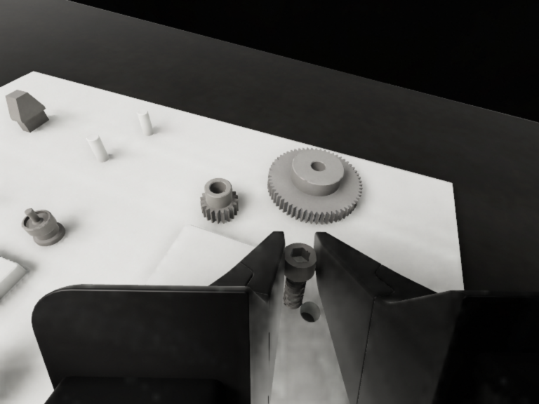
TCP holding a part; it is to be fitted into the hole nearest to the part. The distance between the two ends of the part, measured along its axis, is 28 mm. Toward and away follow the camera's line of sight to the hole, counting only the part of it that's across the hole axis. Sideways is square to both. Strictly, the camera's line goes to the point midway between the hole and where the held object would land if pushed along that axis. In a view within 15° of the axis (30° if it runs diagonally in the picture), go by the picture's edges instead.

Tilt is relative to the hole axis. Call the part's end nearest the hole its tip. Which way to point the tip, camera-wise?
Away from the camera.
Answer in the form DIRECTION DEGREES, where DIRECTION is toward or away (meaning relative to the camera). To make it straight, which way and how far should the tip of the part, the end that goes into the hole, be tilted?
away 11
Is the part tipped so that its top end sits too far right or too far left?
left
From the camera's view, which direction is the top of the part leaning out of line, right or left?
Left
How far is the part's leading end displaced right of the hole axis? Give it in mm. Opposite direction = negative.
-8.8
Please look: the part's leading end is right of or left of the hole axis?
left
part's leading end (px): (292, 300)
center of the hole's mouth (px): (310, 311)
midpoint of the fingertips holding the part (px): (295, 244)
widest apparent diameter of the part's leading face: 20 px
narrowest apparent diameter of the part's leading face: 16 px
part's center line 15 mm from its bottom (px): (296, 277)
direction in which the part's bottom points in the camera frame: [-0.05, 0.80, 0.59]
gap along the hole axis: 9.4 mm
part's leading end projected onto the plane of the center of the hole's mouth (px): (289, 308)
